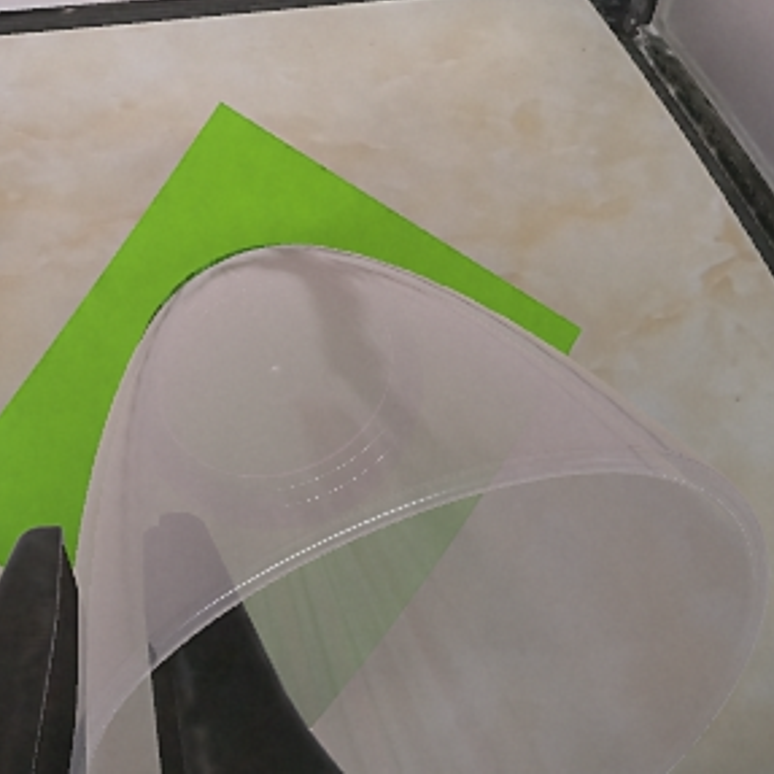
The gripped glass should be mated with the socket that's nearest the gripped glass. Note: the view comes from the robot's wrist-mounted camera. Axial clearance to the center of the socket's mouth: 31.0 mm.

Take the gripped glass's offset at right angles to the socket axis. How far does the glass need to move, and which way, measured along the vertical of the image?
3.9 mm toward the bottom

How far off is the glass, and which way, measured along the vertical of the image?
3.9 mm toward the top

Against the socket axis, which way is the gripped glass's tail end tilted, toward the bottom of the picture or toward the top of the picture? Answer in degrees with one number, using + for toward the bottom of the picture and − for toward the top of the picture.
27

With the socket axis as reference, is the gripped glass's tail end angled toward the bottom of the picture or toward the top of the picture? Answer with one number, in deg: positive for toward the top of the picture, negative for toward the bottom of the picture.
-27

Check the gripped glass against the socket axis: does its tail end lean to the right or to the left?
Right

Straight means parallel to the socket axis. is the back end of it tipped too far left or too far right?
right
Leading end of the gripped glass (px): [276, 376]
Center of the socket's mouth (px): [278, 388]
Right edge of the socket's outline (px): [422, 378]
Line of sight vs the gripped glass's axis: 33°
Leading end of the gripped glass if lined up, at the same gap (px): [292, 399]
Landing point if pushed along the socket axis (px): [265, 369]
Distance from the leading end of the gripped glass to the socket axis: 4.7 mm
